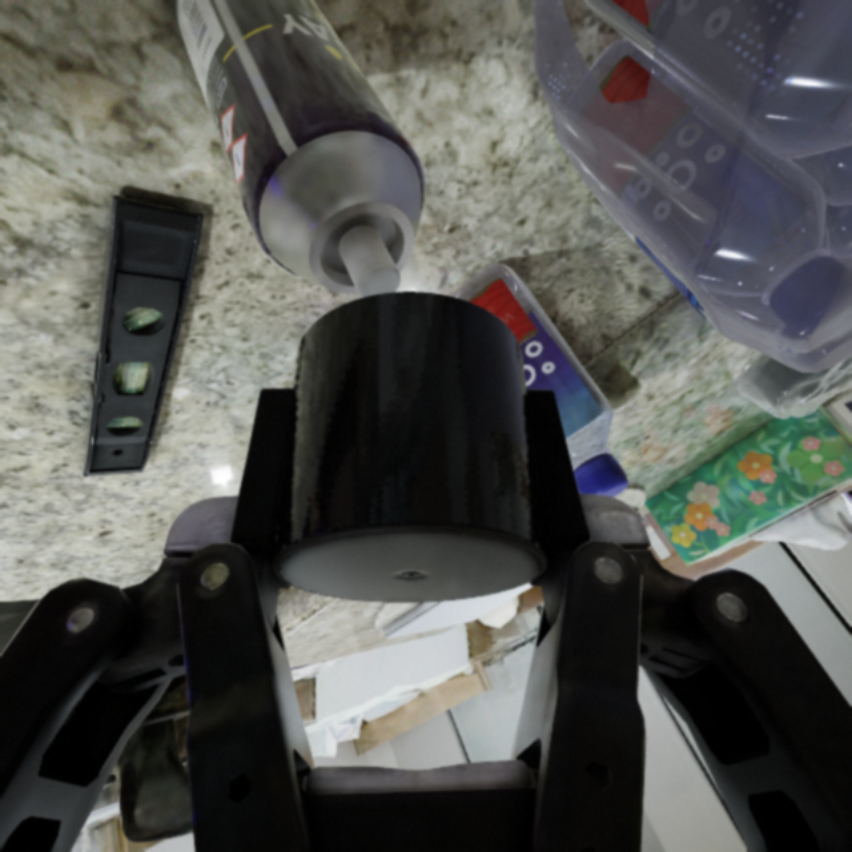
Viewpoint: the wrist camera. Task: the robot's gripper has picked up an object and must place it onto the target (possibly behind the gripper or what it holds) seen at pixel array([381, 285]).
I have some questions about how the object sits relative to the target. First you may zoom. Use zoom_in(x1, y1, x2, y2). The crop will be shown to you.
zoom_in(220, 180, 650, 610)
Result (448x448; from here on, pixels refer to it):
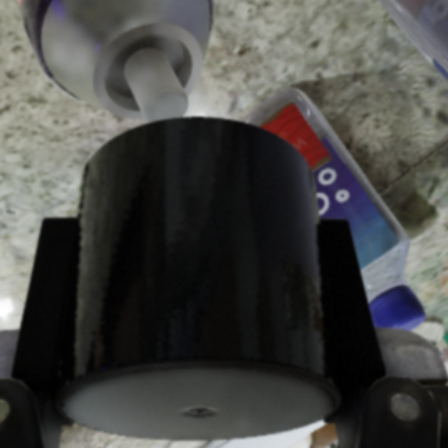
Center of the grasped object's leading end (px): (198, 199)
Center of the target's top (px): (168, 110)
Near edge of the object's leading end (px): (160, 119)
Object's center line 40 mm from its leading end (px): (199, 372)
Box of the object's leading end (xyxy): [80, 115, 315, 257]
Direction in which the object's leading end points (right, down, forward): [-0.02, -0.86, 0.50]
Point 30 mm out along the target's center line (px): (214, 200)
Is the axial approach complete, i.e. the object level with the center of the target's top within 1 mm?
No
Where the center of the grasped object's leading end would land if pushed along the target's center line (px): (156, 115)
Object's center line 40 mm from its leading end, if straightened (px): (276, 355)
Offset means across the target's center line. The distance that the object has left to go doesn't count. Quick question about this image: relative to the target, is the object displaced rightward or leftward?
It's displaced leftward.
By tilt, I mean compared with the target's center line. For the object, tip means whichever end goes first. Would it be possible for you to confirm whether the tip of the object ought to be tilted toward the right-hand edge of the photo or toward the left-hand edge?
It ought to be tilted toward the left-hand edge.
